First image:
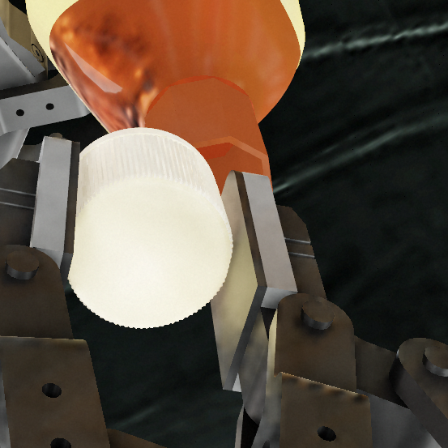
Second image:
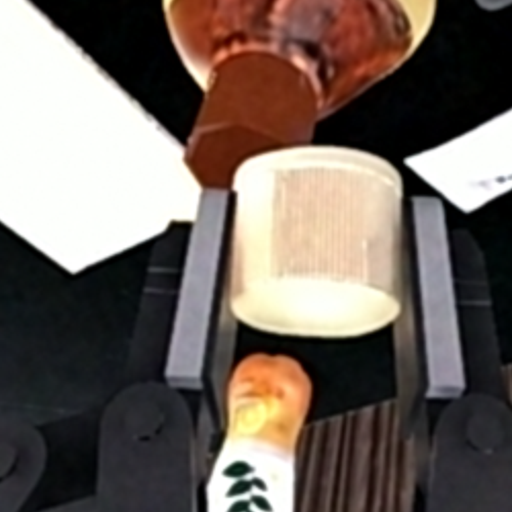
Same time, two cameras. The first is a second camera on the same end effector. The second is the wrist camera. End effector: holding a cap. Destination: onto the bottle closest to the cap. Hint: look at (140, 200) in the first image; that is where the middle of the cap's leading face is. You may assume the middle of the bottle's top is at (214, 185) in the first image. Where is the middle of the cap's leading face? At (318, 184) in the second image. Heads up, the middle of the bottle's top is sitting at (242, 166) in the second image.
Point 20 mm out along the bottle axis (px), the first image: (232, 252)
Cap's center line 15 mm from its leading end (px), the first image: (145, 232)
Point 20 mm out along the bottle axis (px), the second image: (220, 244)
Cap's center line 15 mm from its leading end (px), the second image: (316, 257)
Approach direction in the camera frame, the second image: [0.13, -0.73, 0.67]
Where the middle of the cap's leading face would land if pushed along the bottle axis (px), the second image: (321, 167)
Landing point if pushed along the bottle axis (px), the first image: (137, 185)
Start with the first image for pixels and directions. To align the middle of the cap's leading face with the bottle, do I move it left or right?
Right
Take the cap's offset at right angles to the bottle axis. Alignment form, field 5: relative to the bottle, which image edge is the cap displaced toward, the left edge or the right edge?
Left edge
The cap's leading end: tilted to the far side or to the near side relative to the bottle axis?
Far side
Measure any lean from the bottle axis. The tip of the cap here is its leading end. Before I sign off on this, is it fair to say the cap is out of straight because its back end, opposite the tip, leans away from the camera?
No
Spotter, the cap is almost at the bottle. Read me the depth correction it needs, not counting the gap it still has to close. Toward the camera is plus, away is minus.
-4.1 mm
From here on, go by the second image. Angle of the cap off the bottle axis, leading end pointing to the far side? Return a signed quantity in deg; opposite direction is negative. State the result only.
-15
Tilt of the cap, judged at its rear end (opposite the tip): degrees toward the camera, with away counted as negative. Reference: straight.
-15°
